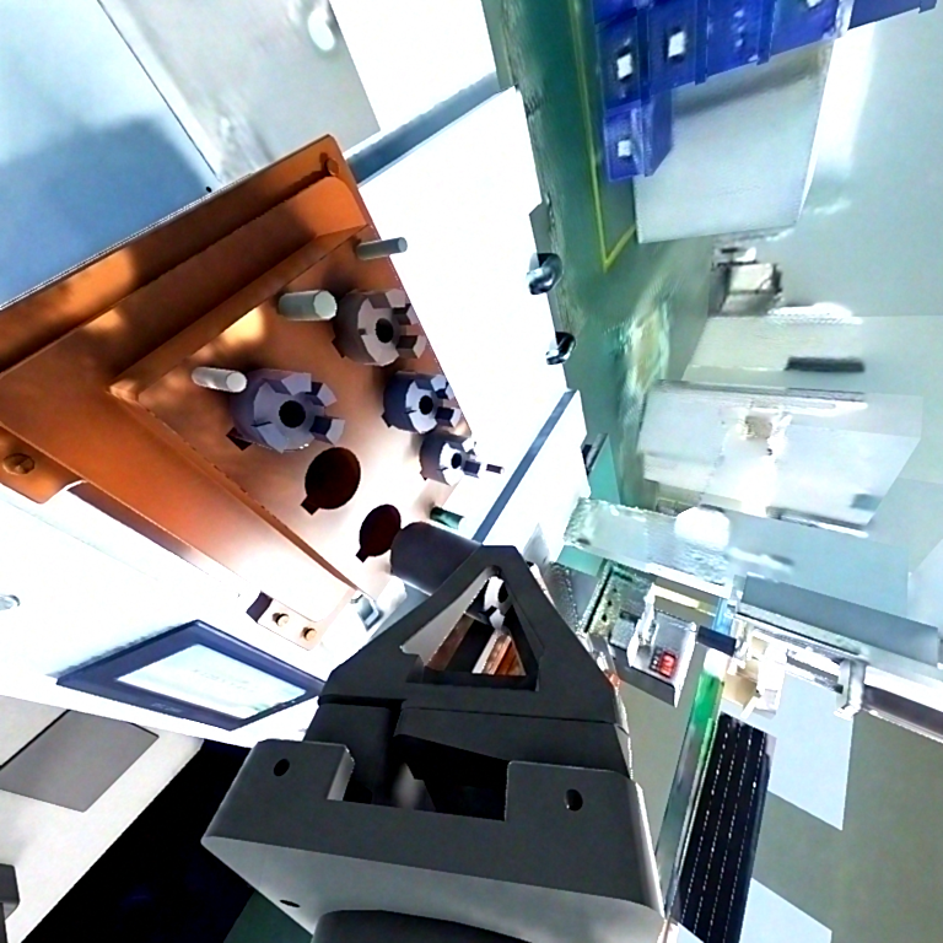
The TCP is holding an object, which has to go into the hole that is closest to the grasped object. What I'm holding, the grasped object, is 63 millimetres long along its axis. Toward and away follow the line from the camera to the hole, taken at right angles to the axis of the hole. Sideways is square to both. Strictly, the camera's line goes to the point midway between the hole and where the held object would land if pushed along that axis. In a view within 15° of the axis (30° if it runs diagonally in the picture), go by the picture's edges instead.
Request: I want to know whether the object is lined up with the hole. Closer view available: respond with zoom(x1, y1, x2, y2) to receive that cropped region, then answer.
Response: zoom(260, 380, 580, 700)
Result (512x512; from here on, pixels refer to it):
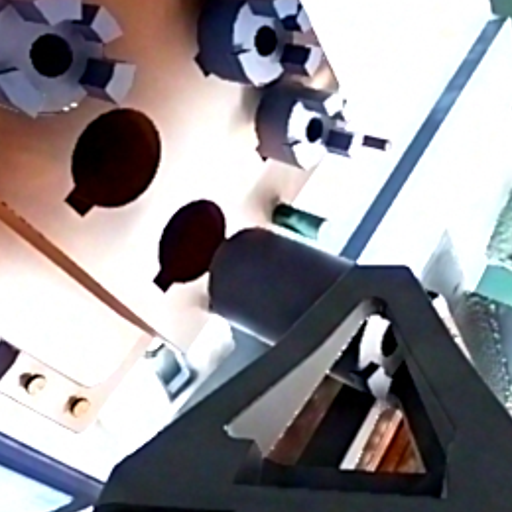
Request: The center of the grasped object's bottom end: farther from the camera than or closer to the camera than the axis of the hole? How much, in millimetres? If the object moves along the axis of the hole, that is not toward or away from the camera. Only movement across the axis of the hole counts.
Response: 7 mm closer
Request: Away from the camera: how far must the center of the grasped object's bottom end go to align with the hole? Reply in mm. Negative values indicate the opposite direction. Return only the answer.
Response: 7
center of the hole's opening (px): [190, 246]
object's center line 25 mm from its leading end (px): [308, 300]
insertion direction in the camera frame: [-0.79, -0.20, 0.58]
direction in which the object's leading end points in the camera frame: [-0.79, -0.20, 0.58]
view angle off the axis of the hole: 45°
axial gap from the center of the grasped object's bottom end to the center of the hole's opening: 30 mm
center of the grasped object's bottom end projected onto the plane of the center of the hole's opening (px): [175, 241]
